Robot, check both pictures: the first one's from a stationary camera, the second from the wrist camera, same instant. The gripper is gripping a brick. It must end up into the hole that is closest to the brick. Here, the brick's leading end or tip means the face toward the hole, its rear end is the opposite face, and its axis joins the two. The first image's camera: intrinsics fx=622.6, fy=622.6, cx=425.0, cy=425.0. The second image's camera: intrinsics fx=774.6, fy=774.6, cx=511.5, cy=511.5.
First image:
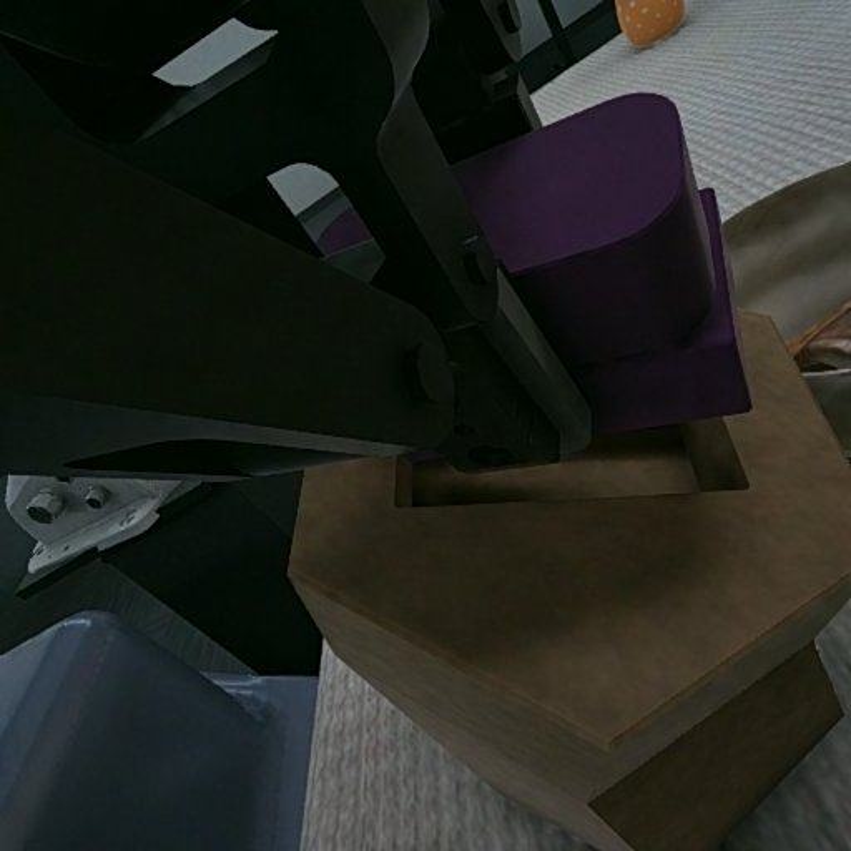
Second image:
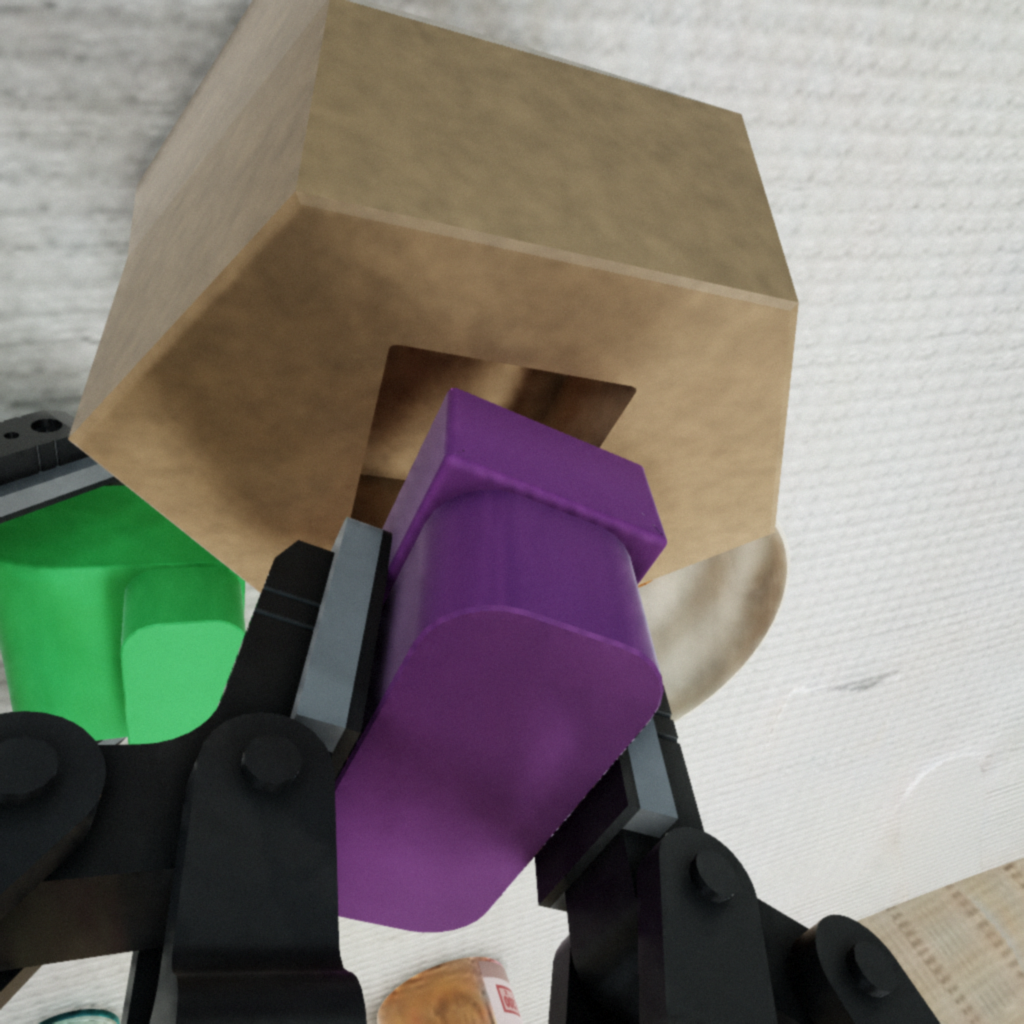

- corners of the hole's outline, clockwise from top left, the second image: (389, 343), (639, 387), (507, 586), (338, 569)
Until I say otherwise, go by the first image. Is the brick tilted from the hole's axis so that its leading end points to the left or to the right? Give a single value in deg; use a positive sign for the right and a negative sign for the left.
22
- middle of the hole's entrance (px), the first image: (556, 428)
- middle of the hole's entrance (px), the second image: (463, 494)
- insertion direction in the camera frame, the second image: [-0.03, -0.86, 0.51]
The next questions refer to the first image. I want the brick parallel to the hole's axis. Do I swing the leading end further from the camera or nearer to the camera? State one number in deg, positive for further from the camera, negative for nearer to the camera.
-11
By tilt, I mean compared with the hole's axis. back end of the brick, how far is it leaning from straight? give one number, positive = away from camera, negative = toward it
-11°
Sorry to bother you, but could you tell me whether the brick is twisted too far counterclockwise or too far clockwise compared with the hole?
Clockwise
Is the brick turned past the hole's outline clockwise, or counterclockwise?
clockwise
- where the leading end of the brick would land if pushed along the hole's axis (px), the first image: (553, 429)
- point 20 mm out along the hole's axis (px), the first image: (561, 359)
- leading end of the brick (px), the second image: (461, 586)
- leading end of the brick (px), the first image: (557, 369)
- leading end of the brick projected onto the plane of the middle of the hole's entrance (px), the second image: (462, 492)
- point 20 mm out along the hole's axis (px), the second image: (462, 600)
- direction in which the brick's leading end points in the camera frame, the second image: [-0.04, -0.57, 0.82]
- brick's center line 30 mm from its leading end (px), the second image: (457, 737)
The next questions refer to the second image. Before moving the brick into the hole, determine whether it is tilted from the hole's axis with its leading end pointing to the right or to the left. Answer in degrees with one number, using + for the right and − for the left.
1
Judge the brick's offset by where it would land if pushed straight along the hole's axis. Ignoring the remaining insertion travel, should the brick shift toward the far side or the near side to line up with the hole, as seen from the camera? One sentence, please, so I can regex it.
It should shift toward the far side.
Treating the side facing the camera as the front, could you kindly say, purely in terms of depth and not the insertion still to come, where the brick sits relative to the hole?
In front of it
